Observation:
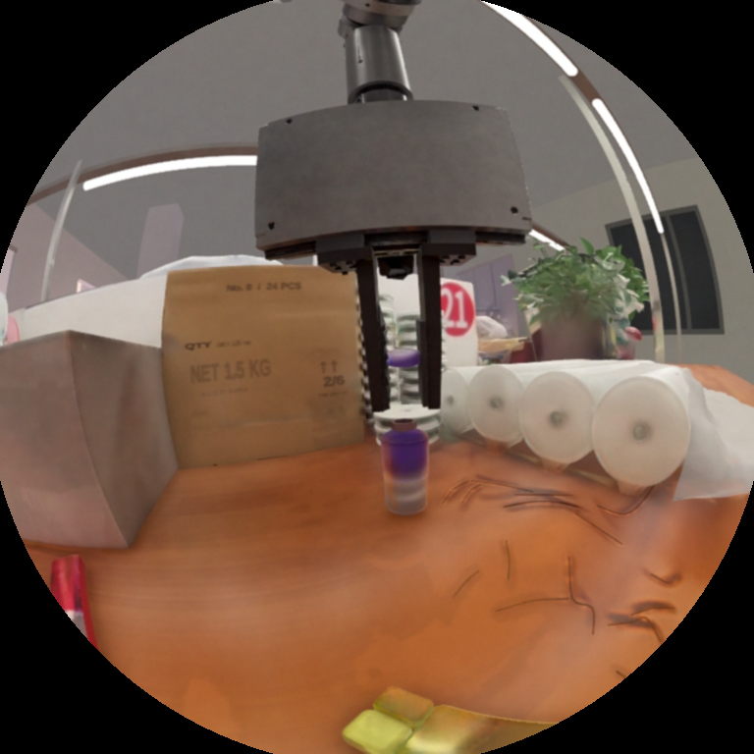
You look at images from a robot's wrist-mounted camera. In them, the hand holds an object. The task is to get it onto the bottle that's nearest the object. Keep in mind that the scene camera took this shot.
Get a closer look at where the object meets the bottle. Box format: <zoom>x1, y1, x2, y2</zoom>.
<zoom>330, 330, 450, 450</zoom>
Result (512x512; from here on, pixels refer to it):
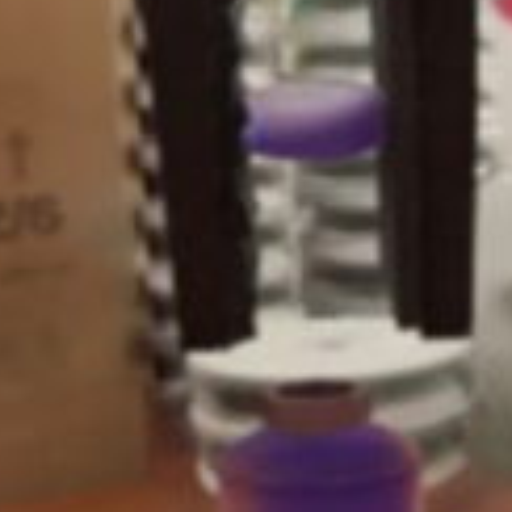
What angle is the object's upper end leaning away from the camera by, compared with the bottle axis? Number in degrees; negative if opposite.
-13
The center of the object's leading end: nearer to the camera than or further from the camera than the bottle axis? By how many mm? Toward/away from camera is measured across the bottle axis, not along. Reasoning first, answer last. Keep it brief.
Leading end at x=316, y=146, bottle at x=316, y=389
Gap along the axis ≈ 29.7 mm
Pushed straight on, it lands at x=327, y=377
Its miss has a component of 11.8 px further from the camera
Scale that way ≈ 1.87 px/mm
Offset = 11.8 / 1.87 = 6.3 mm
So: 6.3 mm further
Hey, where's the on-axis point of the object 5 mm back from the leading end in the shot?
x=314, y=107
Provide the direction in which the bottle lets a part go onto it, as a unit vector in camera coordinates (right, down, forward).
[0.06, 1.00, 0.08]
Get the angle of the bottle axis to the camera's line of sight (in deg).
76
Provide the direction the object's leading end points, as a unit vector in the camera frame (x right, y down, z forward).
[0.08, 0.95, 0.30]
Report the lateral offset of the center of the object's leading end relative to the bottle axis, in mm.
6.5
